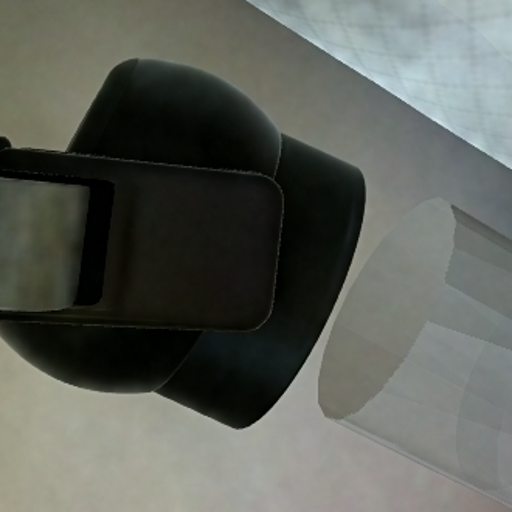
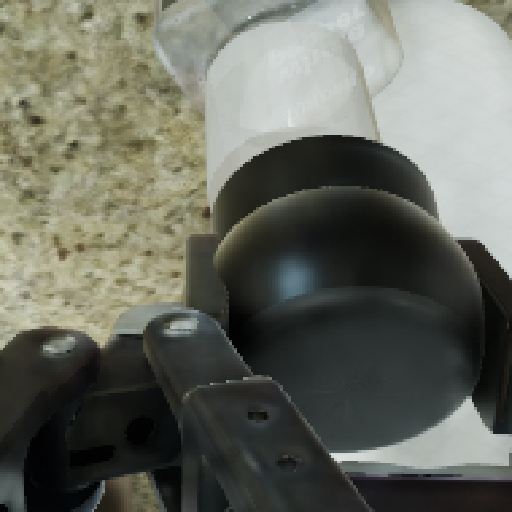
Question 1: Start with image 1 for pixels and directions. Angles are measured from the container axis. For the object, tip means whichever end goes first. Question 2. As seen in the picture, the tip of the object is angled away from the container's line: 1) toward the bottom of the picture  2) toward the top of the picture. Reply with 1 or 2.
2
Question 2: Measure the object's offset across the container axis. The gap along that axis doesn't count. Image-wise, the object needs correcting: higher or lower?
Higher
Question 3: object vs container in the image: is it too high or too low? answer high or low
low
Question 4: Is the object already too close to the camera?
No
